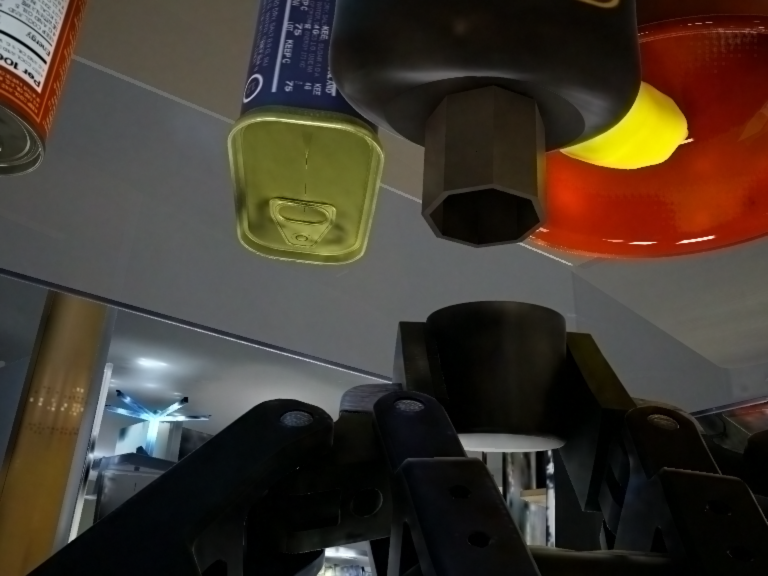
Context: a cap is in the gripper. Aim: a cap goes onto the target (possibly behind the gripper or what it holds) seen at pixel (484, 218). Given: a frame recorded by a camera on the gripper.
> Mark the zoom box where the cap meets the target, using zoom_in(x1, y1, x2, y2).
zoom_in(230, 100, 660, 530)
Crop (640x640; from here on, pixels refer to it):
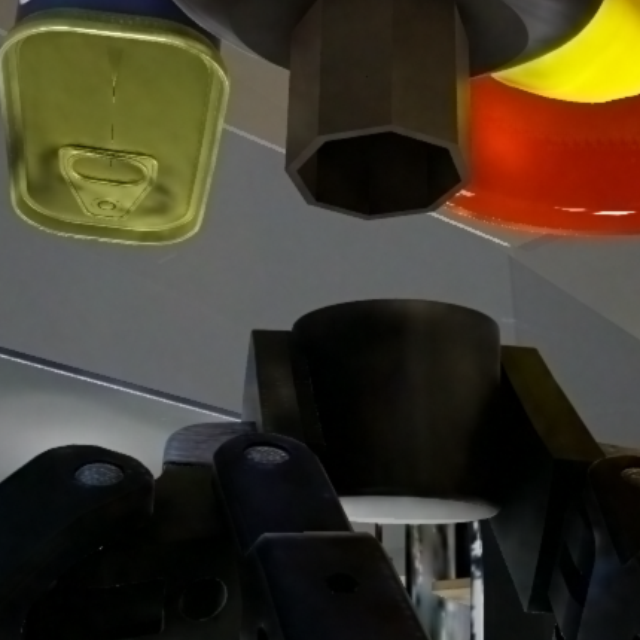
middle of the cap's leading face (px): [394, 329]
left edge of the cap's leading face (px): [290, 327]
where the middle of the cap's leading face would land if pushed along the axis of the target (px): [394, 247]
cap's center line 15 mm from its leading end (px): [393, 430]
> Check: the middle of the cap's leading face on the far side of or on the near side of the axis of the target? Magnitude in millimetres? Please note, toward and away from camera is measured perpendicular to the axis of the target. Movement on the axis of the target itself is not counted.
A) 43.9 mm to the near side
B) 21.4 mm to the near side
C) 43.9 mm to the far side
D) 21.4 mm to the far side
D
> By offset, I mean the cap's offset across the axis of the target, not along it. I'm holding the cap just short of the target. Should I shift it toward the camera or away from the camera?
I should shift it toward the camera.
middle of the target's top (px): [378, 176]
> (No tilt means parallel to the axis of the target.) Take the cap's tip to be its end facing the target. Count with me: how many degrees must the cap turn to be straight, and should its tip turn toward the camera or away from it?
6 degrees, away from the camera.
